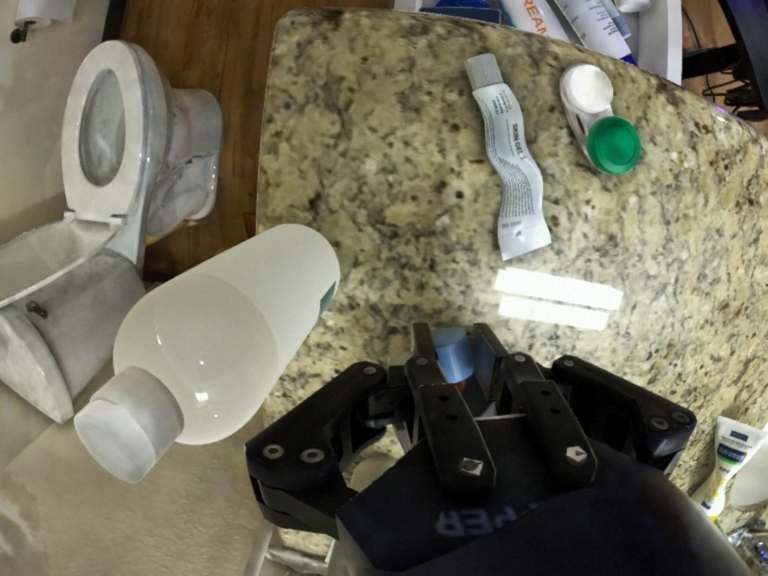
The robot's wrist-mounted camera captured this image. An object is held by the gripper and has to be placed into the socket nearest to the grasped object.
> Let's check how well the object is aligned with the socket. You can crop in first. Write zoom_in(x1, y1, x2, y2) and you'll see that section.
zoom_in(400, 310, 510, 420)
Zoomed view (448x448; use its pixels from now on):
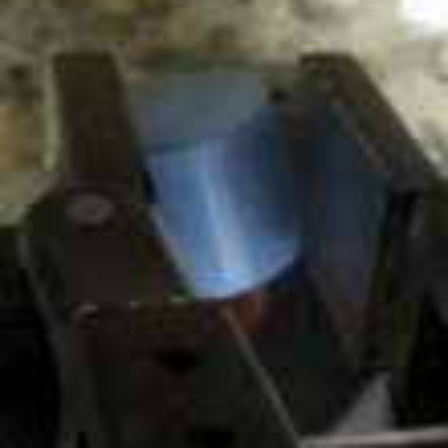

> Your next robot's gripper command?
Tilt the object's tail end 3 degrees to the near side, pivoting on its leading end. Shift the object 7 mm left and 3 mm to the far side. Then push it straight in.

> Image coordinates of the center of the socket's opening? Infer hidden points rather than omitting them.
(177, 312)

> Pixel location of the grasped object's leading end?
(221, 251)

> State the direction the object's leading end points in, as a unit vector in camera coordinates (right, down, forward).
[0.29, 0.92, 0.24]

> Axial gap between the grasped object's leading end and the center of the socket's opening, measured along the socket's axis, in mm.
9 mm

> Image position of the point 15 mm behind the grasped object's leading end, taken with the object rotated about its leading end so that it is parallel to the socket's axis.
(194, 146)

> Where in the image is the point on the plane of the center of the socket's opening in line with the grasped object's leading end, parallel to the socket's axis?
(235, 310)

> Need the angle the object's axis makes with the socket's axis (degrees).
3 degrees
